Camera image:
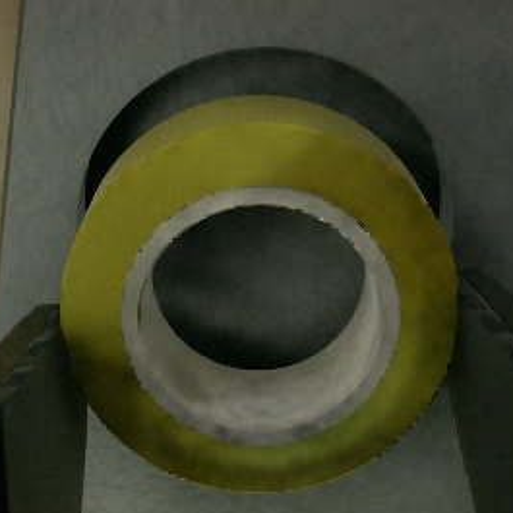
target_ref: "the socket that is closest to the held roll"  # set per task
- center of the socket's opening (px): [265, 234]
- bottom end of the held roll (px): [258, 273]
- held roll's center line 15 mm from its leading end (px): [260, 314]
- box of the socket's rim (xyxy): [76, 48, 452, 396]
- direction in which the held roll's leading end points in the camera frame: [-0.02, -0.34, 0.94]
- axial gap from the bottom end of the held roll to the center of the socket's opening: 8.2 mm
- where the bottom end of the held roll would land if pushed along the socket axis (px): [257, 249]
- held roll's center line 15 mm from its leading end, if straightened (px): [261, 322]

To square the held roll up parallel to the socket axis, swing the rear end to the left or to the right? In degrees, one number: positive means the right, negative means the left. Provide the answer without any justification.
0

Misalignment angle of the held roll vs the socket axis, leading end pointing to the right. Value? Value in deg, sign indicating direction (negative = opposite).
0

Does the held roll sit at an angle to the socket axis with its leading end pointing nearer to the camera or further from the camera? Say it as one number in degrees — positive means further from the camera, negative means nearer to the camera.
4

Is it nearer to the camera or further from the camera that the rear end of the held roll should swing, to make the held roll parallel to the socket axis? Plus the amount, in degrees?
further, 4°

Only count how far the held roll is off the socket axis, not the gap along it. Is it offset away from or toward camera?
Away
